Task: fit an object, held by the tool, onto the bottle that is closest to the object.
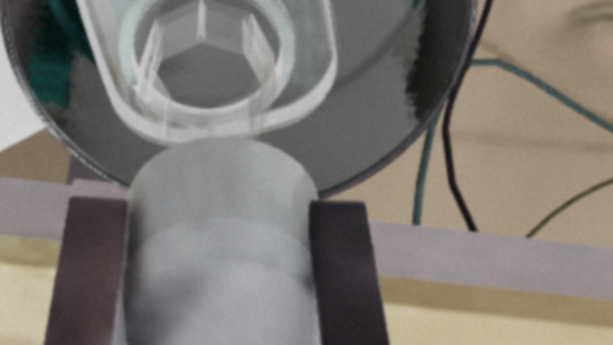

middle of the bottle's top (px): (206,96)
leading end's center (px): (222,205)
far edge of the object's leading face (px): (222,268)
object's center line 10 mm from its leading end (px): (222,266)
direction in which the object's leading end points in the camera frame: [-0.01, -0.73, 0.68]
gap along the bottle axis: 17 mm
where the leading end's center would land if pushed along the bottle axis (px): (222,135)
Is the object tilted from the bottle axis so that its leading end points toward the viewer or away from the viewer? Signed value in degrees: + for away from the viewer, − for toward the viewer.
-12
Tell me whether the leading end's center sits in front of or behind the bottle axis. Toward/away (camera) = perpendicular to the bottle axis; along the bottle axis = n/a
behind
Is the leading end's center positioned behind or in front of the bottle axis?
behind
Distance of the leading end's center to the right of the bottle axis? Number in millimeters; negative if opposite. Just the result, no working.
2
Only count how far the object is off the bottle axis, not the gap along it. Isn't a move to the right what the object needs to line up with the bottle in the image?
No
